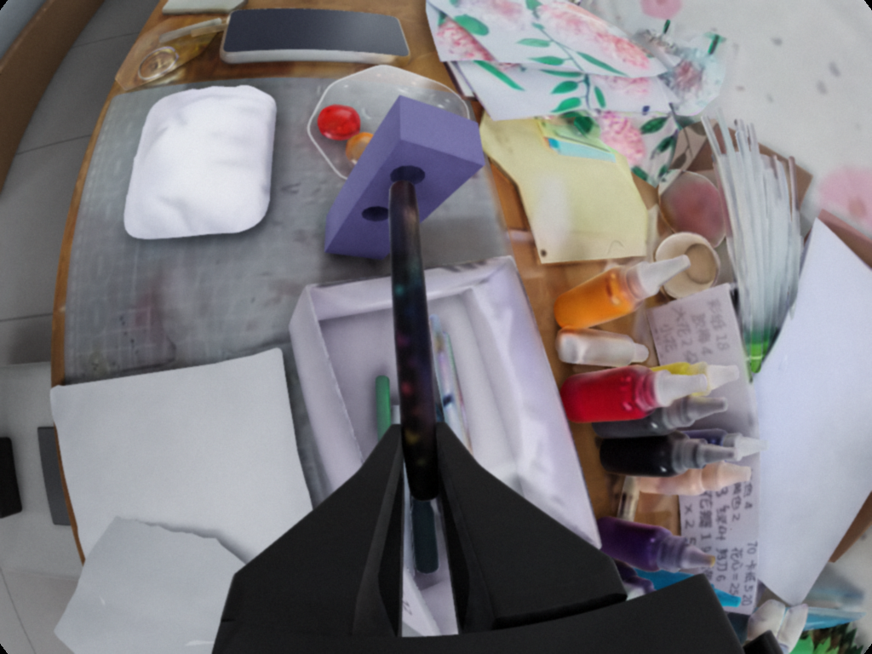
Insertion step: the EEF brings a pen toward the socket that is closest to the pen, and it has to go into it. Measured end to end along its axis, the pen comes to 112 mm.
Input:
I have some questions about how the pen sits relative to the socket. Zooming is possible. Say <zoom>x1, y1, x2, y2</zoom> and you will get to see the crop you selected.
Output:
<zoom>310, 110, 470, 270</zoom>
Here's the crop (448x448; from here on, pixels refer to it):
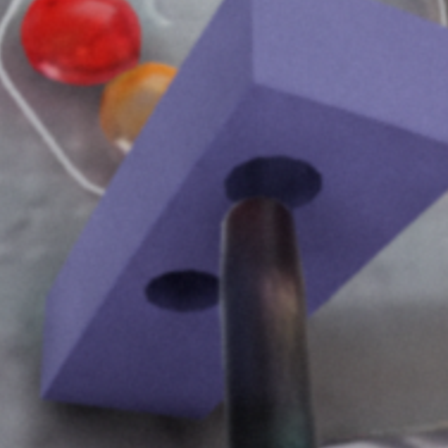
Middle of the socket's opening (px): (273,185)
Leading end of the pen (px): (257,207)
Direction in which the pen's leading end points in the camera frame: [-0.09, -0.97, 0.22]
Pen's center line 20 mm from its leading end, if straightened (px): (262,335)
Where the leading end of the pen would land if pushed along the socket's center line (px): (256,167)
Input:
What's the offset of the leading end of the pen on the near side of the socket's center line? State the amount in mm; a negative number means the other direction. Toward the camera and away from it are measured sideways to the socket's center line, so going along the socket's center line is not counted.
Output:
+4.4
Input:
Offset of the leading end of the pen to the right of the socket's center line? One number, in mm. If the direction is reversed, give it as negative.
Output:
-2.2
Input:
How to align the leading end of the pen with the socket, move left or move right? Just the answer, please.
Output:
Right
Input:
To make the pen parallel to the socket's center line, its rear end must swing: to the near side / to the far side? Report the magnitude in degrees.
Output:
0°
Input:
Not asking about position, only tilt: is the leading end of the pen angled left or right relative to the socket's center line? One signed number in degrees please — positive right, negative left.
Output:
-1
